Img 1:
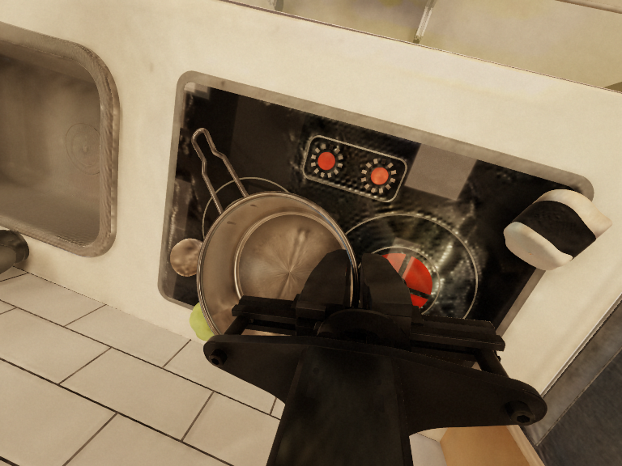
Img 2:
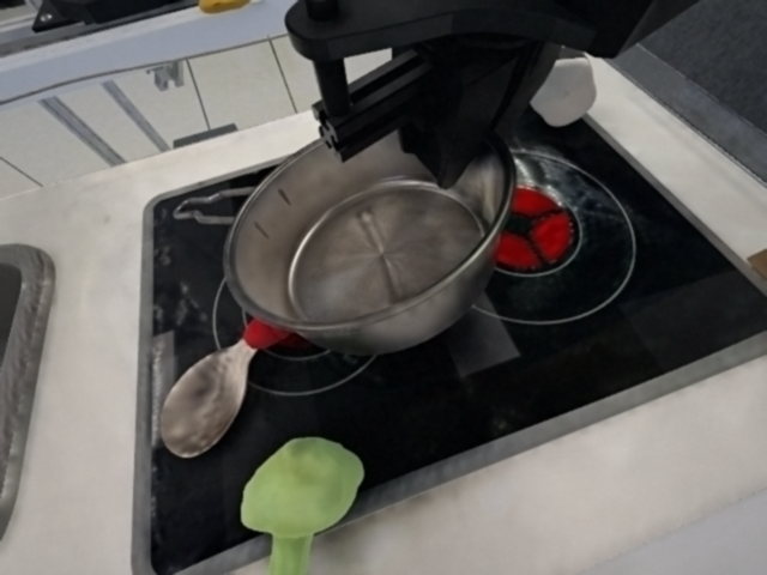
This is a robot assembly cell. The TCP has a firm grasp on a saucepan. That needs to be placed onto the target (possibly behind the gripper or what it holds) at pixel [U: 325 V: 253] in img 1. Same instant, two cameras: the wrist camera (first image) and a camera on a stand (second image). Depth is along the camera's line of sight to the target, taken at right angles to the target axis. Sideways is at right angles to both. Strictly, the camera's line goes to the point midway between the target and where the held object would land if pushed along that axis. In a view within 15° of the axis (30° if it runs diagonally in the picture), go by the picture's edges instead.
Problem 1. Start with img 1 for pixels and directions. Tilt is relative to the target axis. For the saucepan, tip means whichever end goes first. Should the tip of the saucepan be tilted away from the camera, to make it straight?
No
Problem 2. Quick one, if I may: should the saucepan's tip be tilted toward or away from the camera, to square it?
Toward
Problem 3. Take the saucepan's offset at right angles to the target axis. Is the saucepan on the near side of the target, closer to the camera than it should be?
No
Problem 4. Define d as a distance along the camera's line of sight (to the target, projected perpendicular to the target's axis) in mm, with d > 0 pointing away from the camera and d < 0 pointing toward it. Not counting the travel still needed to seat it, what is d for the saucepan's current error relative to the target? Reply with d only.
15
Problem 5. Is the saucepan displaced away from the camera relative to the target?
Yes
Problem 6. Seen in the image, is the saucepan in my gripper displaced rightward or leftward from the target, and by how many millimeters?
Leftward, 17 mm
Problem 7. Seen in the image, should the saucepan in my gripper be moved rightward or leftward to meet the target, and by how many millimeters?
Rightward, 17 mm
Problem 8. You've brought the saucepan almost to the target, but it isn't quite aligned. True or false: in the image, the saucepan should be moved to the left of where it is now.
False
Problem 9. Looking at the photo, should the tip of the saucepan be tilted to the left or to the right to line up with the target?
To the left.
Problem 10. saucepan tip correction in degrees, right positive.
-11
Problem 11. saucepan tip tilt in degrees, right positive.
11
